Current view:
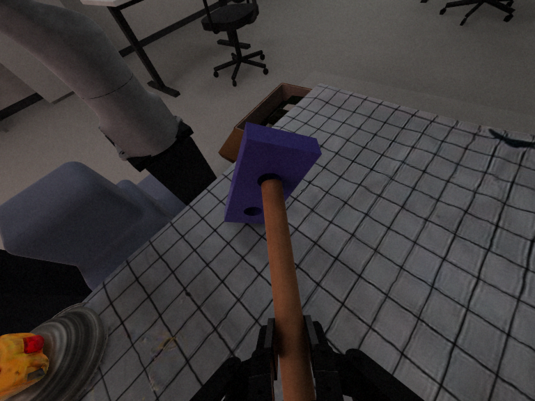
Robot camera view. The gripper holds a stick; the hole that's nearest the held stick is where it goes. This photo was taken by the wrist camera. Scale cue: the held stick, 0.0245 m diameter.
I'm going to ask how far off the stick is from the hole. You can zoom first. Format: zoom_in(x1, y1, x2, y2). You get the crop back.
zoom_in(200, 140, 330, 270)
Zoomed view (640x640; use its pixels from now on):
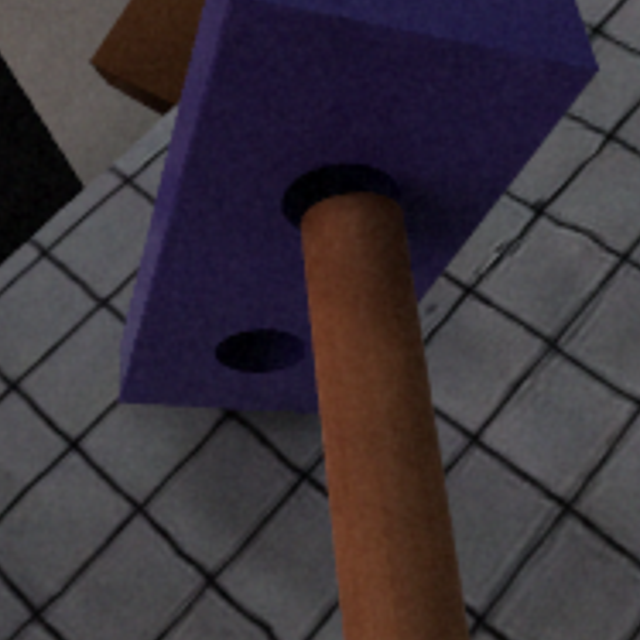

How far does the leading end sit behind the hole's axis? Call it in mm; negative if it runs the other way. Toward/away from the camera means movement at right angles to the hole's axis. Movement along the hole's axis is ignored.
0

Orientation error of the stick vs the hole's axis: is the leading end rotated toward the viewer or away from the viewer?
Toward

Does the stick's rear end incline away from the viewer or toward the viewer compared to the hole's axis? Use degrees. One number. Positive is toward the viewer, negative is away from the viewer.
-8

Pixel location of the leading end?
(351, 216)

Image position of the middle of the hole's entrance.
(341, 202)

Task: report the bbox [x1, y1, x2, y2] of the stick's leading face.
[300, 190, 401, 240]

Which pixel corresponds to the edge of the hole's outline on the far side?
(345, 236)

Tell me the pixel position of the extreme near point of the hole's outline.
(336, 164)

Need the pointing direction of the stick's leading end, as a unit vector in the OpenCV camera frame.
[-0.11, -0.91, 0.39]

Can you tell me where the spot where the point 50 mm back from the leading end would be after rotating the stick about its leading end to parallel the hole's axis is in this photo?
(374, 410)

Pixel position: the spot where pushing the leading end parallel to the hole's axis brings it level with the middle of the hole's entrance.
(349, 202)
